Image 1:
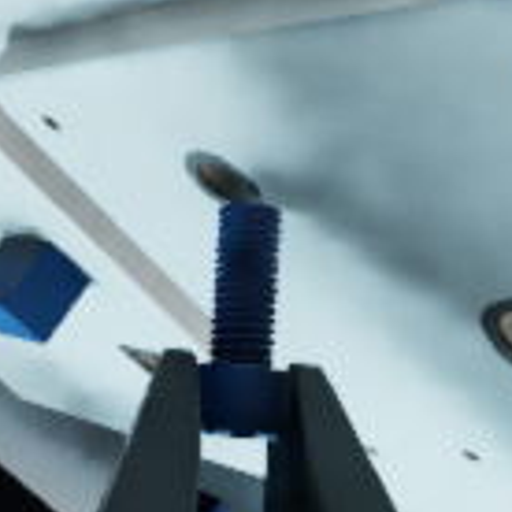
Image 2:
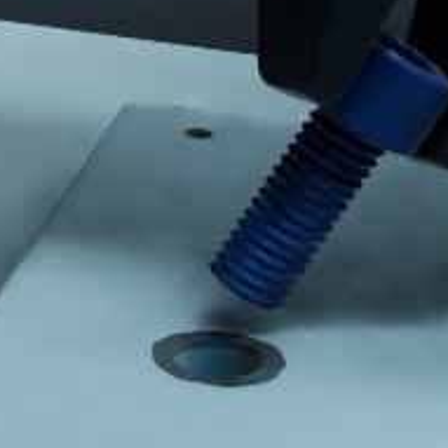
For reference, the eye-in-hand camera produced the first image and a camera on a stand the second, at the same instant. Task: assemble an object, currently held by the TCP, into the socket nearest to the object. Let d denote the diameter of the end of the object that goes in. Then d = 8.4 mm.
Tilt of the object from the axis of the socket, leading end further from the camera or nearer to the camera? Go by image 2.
nearer

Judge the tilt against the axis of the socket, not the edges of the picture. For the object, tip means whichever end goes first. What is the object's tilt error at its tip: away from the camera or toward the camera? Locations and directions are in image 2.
The tip is off by 6° toward the camera.

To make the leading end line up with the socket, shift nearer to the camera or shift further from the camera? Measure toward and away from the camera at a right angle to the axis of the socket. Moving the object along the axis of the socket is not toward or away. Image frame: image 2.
nearer

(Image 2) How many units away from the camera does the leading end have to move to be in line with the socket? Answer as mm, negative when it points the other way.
-8

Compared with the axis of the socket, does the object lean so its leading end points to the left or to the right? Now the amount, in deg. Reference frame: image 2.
29 degrees left

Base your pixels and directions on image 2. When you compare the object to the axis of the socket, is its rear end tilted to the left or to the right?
right
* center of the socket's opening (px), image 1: (224, 183)
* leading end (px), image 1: (251, 210)
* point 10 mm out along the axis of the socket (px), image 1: (184, 241)
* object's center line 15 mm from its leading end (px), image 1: (242, 328)
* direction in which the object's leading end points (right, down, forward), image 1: [0.09, -0.96, 0.26]
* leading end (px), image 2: (243, 288)
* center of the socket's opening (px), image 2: (218, 357)
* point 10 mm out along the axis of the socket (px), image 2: (225, 262)
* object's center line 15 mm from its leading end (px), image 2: (327, 164)
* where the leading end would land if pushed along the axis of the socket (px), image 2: (240, 325)
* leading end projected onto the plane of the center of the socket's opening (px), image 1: (266, 187)

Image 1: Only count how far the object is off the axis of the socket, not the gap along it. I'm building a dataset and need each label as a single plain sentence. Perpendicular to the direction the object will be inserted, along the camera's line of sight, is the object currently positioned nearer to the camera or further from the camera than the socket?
It is positioned nearer to the camera.

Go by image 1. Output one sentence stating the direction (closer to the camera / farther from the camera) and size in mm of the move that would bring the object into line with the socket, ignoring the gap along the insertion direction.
Move it 7 mm farther from the camera.

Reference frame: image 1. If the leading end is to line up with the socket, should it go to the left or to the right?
left
